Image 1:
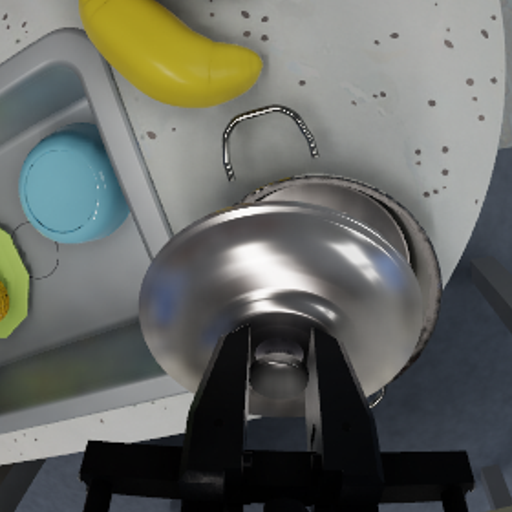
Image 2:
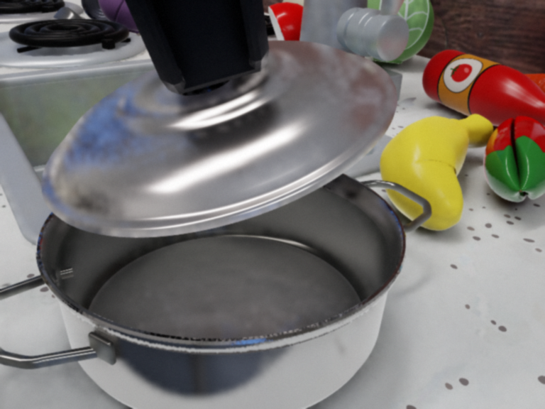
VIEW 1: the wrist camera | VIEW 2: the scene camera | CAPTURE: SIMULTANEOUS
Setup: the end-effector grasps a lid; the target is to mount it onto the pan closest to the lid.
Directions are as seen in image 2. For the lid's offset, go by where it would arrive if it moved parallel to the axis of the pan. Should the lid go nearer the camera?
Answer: Yes
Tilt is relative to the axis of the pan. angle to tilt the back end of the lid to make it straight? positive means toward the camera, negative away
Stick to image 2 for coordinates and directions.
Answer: -5°
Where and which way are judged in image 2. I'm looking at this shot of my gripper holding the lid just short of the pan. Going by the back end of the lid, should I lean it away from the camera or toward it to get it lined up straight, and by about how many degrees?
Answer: Away from the camera, 5°
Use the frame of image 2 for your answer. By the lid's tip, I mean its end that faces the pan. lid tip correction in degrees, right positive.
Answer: -15
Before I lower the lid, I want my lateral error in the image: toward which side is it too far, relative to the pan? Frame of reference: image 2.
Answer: The left.
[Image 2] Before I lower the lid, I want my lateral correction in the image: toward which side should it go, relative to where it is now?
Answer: The right.
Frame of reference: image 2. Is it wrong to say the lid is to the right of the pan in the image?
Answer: Yes
